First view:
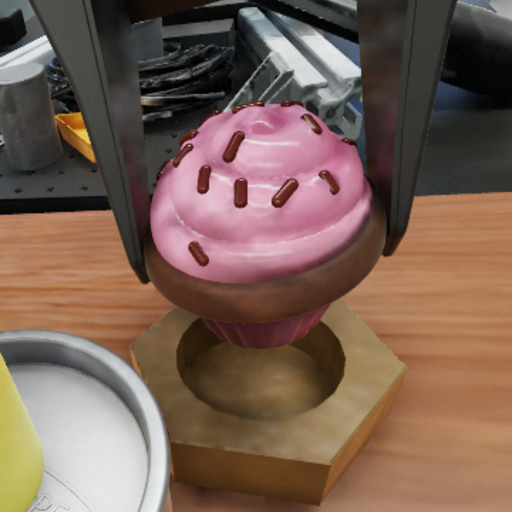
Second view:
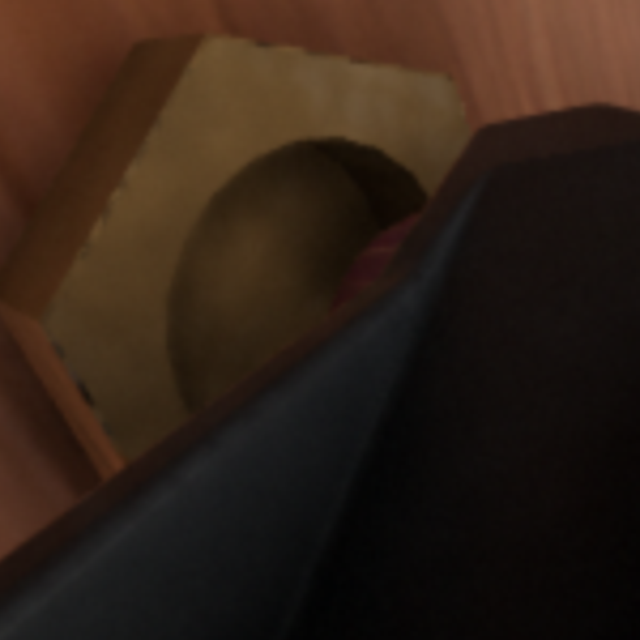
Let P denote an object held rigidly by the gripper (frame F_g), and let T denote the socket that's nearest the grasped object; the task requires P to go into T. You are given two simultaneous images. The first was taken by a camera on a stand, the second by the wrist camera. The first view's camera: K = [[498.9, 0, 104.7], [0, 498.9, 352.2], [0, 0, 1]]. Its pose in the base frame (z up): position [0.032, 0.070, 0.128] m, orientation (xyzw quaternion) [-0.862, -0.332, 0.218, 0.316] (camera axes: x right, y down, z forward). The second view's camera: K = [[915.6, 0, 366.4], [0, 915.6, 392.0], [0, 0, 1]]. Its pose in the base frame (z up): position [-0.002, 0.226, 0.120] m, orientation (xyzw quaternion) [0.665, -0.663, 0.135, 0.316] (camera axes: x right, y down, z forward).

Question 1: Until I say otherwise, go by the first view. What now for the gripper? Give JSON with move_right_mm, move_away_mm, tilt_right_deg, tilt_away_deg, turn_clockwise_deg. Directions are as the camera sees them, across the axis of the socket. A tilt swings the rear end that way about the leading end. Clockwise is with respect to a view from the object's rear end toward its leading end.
{"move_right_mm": -0.4, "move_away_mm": 0.2, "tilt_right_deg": 6, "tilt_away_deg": 5, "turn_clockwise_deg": 0}
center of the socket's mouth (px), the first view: (257, 354)
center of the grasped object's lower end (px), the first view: (262, 307)
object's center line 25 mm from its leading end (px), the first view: (256, 228)
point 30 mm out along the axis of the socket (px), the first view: (263, 268)
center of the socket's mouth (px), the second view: (325, 314)
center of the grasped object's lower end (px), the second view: (409, 336)
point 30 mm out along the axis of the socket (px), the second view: (482, 363)
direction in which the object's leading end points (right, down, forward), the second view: [-0.68, -0.27, 0.68]
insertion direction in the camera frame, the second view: [-0.60, -0.24, 0.76]
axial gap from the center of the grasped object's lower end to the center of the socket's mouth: 18 mm
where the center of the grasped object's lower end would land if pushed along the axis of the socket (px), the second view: (326, 310)
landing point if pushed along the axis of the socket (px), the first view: (258, 354)
